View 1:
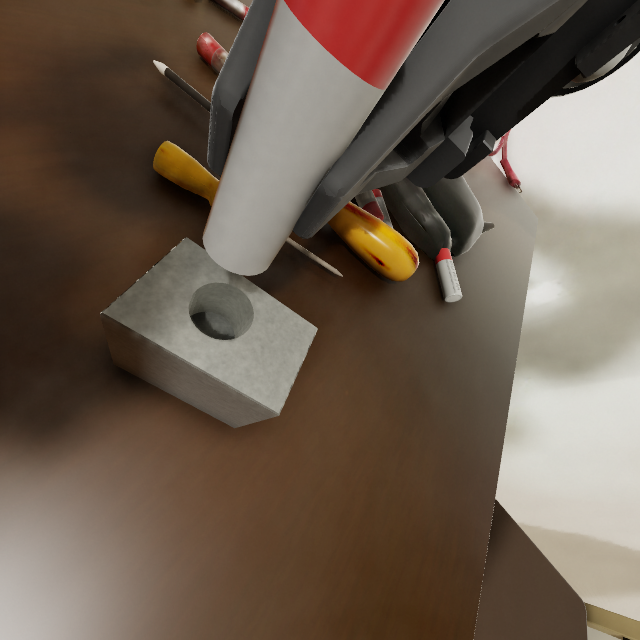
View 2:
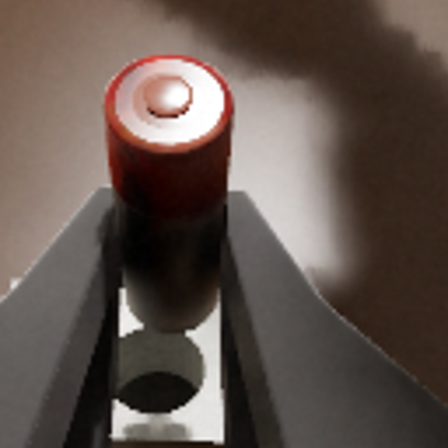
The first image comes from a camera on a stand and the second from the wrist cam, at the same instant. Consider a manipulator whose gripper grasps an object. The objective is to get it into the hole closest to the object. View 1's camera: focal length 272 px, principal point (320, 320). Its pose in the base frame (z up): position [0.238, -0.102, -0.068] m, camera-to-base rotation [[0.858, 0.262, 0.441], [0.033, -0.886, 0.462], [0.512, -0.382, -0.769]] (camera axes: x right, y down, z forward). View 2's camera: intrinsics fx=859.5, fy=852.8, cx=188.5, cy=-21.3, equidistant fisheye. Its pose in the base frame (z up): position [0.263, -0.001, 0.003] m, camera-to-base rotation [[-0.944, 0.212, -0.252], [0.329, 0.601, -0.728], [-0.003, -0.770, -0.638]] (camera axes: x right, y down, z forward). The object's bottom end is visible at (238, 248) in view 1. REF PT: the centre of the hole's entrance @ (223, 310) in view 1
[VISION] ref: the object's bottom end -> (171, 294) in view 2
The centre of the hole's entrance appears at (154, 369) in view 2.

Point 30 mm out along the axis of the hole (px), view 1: (258, 249)
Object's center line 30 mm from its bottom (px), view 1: (311, 98)
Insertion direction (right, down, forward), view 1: [-0.51, 0.38, 0.77]
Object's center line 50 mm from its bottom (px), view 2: (168, 94)
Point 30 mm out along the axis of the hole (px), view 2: (147, 288)
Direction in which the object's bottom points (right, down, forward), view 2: [-0.01, 0.72, 0.69]
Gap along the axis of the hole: 27.2 mm
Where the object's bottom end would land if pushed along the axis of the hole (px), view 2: (174, 366)
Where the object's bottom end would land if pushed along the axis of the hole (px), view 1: (211, 304)
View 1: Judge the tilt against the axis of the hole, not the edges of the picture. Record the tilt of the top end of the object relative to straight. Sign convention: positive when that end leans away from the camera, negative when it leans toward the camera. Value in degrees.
4°
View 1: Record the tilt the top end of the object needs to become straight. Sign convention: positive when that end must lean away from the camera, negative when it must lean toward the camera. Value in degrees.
-4°
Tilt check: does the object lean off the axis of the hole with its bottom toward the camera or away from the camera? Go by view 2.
Away
